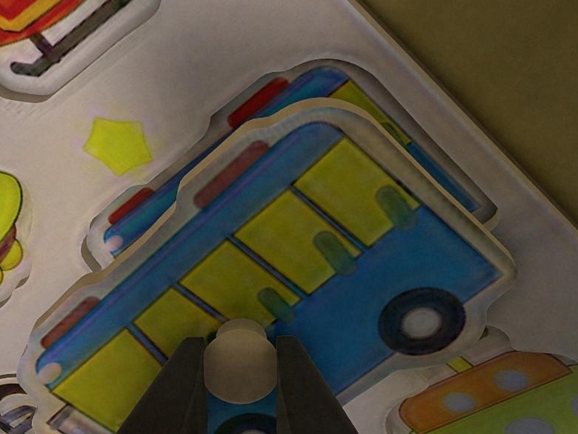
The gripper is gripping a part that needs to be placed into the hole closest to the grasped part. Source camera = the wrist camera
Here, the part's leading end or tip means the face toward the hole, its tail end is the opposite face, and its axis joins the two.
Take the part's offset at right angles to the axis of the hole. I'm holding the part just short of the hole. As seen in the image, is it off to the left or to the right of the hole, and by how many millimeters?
To the right, 0.7 mm
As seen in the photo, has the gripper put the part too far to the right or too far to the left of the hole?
It has put it too far to the right.
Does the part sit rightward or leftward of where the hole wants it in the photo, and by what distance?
Rightward, 0.7 mm
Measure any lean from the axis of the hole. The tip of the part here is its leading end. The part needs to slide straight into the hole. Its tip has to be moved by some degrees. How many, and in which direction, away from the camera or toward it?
9 degrees, toward the camera.
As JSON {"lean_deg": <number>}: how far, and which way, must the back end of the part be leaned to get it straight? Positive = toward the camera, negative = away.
{"lean_deg": -9}
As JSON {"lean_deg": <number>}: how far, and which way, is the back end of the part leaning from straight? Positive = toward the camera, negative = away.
{"lean_deg": 9}
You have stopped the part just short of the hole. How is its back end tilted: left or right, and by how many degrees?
Right, 8°
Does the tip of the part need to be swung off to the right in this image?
Yes.
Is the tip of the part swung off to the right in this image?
No.
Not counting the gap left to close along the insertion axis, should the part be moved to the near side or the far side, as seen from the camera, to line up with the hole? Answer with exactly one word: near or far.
far
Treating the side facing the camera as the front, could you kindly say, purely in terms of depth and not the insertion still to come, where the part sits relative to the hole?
In front of it
